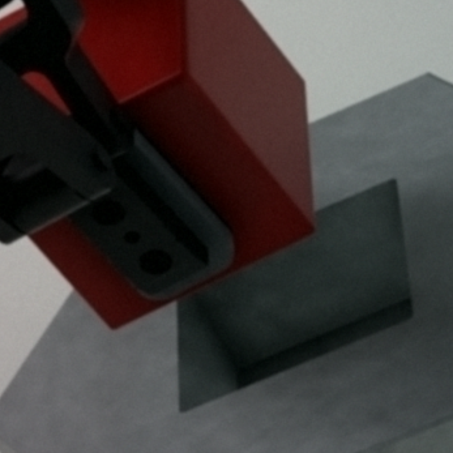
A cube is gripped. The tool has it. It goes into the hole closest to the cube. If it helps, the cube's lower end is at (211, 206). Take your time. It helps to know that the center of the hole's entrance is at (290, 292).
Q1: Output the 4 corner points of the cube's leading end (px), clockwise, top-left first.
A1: (112, 179), (307, 81), (318, 235), (111, 334)
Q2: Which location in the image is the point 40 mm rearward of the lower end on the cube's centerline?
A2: (106, 80)
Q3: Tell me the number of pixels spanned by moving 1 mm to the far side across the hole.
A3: 2.5
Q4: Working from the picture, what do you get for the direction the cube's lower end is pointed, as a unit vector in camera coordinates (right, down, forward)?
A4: [0.50, 0.63, 0.59]
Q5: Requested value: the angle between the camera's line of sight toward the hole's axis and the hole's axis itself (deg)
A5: 58°
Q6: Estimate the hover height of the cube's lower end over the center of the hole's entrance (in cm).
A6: 2.01 cm
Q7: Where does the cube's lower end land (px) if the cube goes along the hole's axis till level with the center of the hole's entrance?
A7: (253, 276)
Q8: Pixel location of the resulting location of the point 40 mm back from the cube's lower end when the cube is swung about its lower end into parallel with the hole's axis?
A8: (124, 59)
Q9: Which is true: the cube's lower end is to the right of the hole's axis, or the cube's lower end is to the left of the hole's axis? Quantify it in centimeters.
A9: left, 0.50 cm
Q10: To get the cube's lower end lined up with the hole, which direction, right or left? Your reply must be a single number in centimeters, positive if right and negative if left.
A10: +0.50
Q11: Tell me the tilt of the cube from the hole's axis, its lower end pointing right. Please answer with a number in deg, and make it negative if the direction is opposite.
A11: +8
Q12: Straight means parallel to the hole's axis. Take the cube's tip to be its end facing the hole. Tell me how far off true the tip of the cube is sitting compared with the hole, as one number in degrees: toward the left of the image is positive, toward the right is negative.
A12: -8°
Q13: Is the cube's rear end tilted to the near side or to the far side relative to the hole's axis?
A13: near side
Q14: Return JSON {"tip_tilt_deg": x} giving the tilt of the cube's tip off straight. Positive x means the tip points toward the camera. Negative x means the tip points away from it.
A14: {"tip_tilt_deg": -5}
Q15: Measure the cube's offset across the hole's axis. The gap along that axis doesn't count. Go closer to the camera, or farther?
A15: Closer.
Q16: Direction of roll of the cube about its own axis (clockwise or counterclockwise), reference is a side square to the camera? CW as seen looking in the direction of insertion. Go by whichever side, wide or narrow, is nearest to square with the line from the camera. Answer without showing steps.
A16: clockwise
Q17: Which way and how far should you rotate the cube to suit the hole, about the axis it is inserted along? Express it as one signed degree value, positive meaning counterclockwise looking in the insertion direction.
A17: +4°
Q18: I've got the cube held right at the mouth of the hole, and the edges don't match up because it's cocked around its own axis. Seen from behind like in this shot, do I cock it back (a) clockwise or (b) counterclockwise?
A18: b
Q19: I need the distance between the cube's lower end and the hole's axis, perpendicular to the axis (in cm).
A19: 1.42 cm
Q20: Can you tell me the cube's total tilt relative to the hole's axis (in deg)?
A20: 9°
